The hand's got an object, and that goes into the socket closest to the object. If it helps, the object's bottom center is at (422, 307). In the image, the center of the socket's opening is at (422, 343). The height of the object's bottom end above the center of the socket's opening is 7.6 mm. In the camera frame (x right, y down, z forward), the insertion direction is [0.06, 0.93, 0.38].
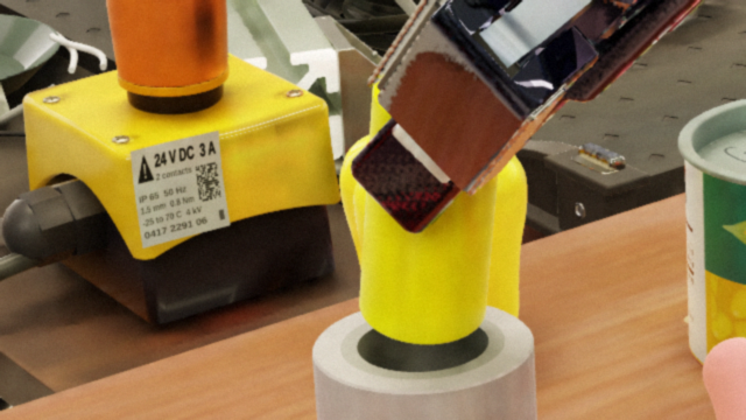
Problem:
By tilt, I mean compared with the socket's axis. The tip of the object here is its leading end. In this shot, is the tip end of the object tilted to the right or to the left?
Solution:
It's tilted to the left.
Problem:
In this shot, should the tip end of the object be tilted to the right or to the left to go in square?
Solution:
It should be tilted to the right.
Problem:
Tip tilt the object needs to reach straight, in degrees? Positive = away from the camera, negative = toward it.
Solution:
-11°
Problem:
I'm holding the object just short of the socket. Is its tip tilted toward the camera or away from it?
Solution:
Away from the camera.
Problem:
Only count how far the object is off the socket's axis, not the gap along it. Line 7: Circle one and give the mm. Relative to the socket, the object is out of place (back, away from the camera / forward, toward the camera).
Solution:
Back, away from the camera, 3.2 mm
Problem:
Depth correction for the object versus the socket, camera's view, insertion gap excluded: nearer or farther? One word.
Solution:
nearer
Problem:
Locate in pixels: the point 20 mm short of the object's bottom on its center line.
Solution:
(427, 236)
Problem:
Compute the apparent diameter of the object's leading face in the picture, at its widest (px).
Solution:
127 px
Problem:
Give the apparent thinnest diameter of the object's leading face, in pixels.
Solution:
74 px
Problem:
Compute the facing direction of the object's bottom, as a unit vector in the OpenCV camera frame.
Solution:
[-0.05, 0.83, 0.55]
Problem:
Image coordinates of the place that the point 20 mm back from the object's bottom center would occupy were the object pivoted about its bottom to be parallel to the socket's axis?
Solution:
(417, 227)
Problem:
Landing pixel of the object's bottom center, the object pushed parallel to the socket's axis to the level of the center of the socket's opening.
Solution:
(424, 337)
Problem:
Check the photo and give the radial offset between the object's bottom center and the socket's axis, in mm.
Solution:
3.2 mm
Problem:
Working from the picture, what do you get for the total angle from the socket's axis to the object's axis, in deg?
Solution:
13°
